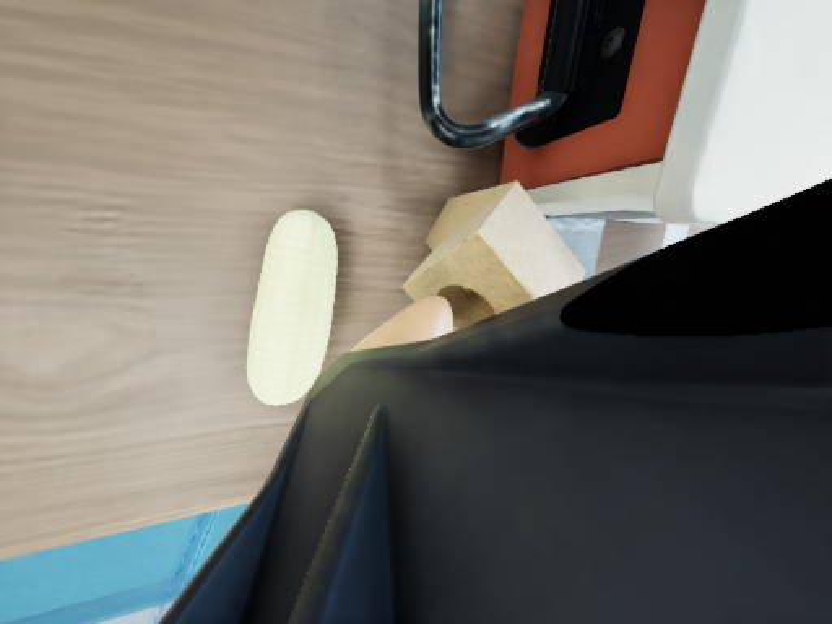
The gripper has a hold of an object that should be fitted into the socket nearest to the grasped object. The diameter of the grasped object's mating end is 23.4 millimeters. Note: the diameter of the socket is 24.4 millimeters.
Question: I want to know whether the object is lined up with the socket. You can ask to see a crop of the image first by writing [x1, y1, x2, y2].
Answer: [350, 160, 560, 370]
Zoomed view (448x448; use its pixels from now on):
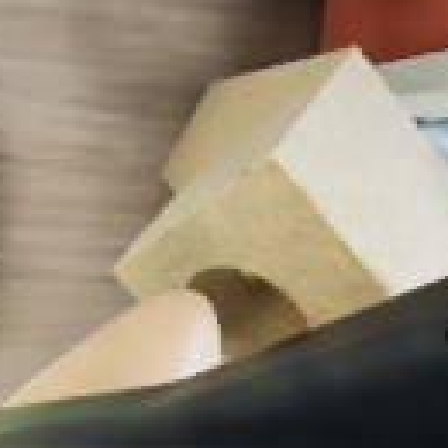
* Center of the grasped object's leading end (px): (197, 297)
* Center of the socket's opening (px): (243, 322)
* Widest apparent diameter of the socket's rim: 140 px
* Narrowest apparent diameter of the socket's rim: 87 px
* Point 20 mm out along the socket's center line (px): (191, 405)
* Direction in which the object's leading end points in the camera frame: [0.49, -0.77, 0.41]
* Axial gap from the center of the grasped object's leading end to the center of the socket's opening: 11.1 mm
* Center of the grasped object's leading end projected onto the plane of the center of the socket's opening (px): (229, 253)
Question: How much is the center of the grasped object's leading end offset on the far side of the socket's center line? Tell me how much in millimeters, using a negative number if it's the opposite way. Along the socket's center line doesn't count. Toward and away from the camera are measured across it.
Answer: -12.5
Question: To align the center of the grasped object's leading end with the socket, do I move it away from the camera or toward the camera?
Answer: Away
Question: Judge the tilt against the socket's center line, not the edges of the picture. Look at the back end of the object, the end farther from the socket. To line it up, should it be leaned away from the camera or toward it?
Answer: Toward it
